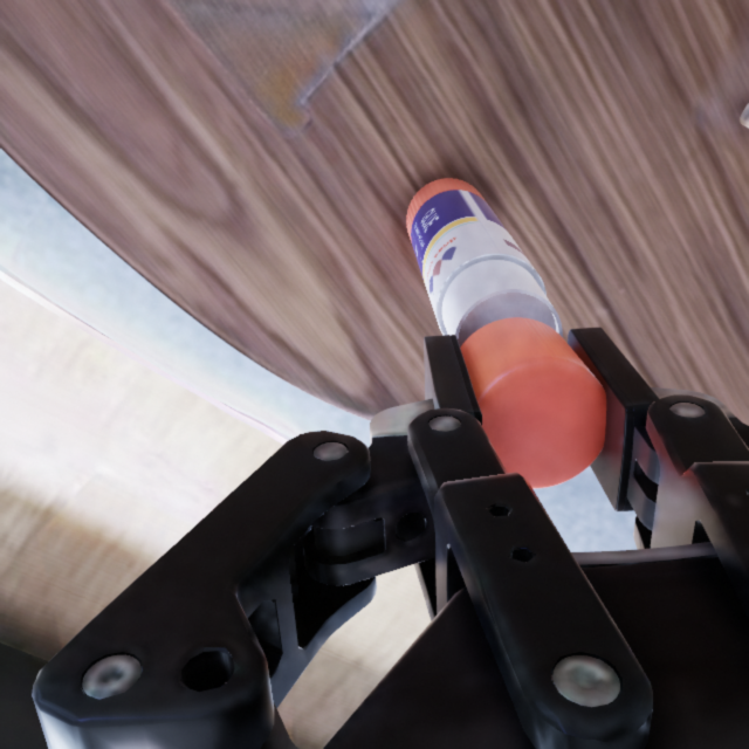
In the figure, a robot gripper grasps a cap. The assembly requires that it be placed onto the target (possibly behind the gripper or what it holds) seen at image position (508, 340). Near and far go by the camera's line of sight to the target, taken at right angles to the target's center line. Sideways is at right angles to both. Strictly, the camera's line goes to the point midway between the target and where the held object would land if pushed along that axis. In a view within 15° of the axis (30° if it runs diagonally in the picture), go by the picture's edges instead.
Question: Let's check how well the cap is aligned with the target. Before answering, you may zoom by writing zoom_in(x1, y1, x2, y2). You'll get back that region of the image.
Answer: zoom_in(360, 230, 620, 490)
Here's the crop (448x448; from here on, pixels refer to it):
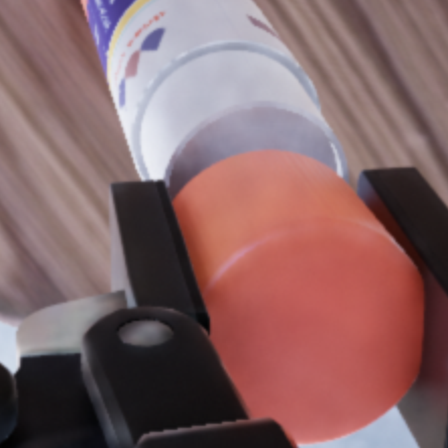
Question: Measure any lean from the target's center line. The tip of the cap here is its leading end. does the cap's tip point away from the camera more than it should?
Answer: yes
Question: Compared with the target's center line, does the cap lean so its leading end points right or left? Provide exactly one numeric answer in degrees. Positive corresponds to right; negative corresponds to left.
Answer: -2
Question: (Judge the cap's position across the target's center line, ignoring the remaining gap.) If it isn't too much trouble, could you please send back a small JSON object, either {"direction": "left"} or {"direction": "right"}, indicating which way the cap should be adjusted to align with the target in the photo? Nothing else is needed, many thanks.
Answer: {"direction": "right"}
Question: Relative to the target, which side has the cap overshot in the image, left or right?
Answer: Left
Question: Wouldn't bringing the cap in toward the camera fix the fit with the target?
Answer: Yes
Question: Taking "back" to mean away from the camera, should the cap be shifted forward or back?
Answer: forward
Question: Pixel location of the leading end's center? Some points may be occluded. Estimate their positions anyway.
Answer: [261, 253]
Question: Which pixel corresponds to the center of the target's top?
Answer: [255, 189]
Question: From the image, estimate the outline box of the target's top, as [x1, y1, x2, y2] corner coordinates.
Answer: [161, 100, 348, 273]
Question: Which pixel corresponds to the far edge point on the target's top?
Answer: [290, 263]
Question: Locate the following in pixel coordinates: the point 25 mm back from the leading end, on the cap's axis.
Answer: [310, 337]
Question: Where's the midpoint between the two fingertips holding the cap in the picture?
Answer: [259, 246]
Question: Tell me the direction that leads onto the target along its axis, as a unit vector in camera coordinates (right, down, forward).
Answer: [-0.06, -0.45, 0.89]
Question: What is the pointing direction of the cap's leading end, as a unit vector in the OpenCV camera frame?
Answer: [-0.05, -0.35, 0.93]
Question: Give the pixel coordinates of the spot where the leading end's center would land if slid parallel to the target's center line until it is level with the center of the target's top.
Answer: [251, 231]
